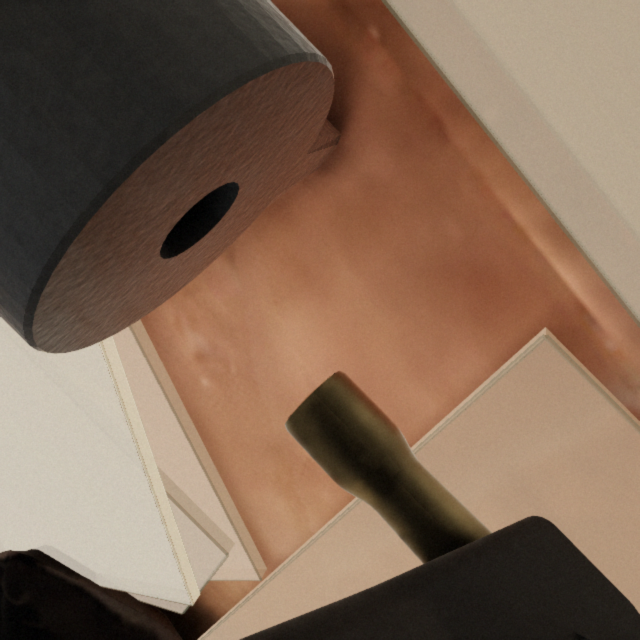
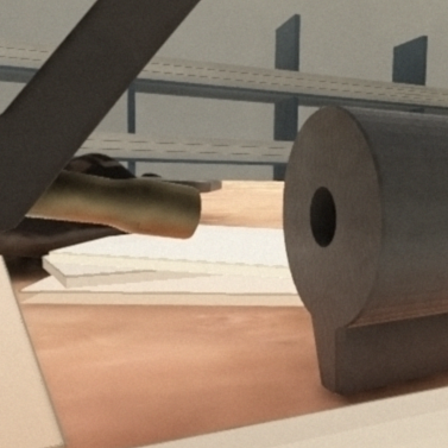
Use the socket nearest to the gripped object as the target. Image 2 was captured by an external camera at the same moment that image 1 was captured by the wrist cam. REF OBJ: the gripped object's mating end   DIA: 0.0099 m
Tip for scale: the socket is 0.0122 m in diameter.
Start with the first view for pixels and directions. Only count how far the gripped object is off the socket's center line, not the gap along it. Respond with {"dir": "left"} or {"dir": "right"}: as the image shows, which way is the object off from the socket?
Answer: {"dir": "left"}
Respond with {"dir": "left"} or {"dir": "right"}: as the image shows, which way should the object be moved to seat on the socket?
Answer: {"dir": "right"}
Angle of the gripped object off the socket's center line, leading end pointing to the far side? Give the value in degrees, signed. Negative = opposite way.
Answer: 12.8
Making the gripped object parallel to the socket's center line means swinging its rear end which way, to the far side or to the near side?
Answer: far side
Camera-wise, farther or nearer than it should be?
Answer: Farther
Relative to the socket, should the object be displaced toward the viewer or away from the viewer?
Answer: Toward the viewer
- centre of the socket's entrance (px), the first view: (200, 221)
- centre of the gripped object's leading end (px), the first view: (311, 396)
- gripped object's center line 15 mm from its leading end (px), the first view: (400, 488)
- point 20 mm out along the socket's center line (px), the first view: (321, 343)
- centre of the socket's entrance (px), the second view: (322, 217)
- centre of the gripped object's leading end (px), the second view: (192, 213)
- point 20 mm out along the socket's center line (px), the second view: (222, 220)
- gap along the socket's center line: 24 mm
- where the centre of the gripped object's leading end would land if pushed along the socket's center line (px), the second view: (309, 211)
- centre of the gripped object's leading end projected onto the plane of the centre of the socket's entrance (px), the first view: (173, 257)
